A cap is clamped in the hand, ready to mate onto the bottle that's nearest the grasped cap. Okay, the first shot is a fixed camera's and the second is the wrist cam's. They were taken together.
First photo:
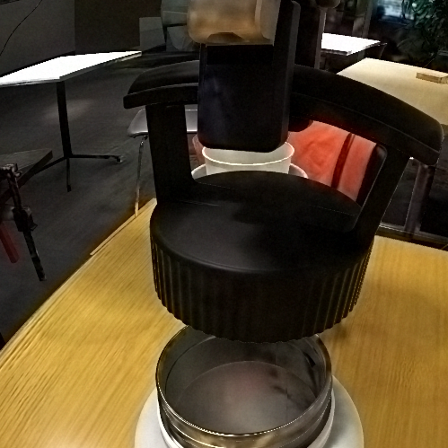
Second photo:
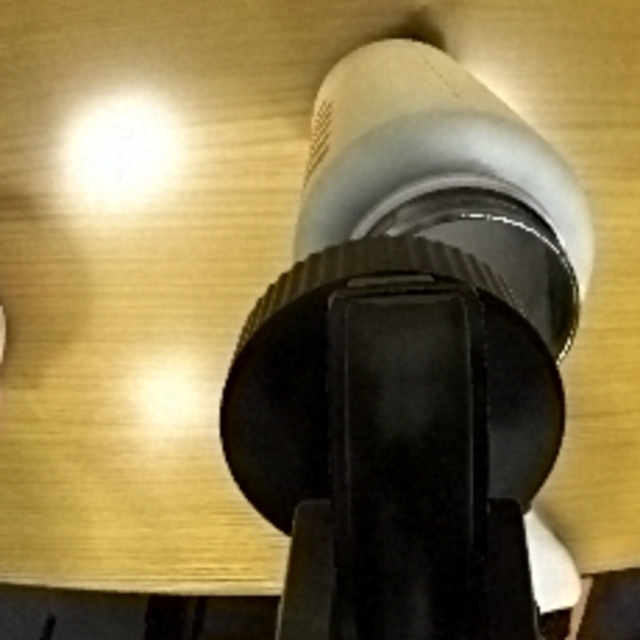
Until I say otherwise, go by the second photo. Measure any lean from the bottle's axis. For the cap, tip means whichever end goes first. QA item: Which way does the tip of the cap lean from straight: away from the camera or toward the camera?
The tip leans 4° away from the camera.
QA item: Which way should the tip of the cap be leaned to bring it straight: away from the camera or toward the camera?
The tip should be leaned 4° toward the camera.
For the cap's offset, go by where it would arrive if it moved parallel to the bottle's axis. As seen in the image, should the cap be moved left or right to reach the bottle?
Right
